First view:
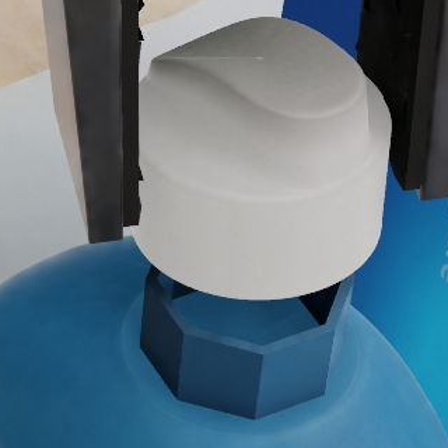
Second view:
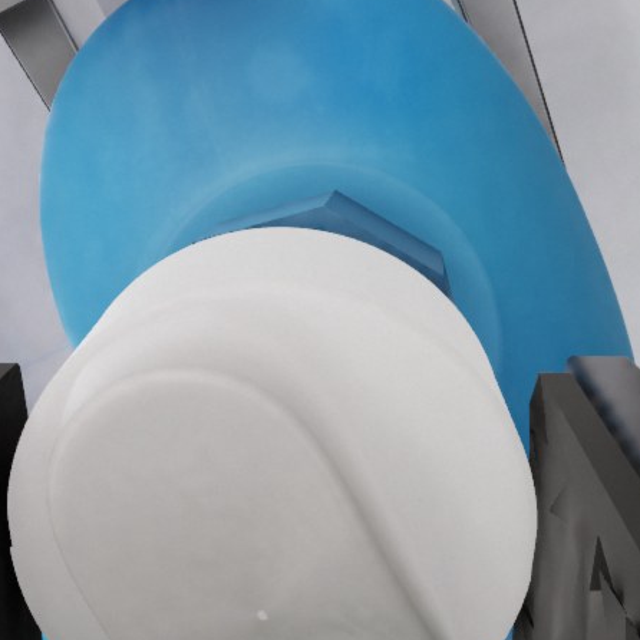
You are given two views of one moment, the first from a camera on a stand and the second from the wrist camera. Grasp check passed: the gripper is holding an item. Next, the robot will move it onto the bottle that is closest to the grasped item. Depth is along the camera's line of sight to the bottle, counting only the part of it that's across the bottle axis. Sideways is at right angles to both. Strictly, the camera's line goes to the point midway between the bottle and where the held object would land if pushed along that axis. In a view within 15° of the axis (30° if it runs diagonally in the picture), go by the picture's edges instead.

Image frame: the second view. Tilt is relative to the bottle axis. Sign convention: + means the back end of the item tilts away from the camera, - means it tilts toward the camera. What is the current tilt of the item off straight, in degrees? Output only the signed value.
+4
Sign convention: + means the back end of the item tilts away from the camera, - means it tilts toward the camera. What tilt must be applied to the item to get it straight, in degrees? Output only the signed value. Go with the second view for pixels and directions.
-4
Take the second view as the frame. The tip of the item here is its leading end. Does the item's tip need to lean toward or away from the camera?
It needs to lean away from the camera.
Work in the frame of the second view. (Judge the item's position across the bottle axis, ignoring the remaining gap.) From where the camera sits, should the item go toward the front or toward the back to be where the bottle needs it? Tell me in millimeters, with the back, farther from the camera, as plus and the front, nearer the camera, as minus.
-2.8 mm
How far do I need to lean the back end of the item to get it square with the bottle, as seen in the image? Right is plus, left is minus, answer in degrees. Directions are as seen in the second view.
-5°
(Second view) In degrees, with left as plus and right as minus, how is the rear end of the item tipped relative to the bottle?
-5°
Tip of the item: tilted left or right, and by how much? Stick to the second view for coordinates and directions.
Left by 5°
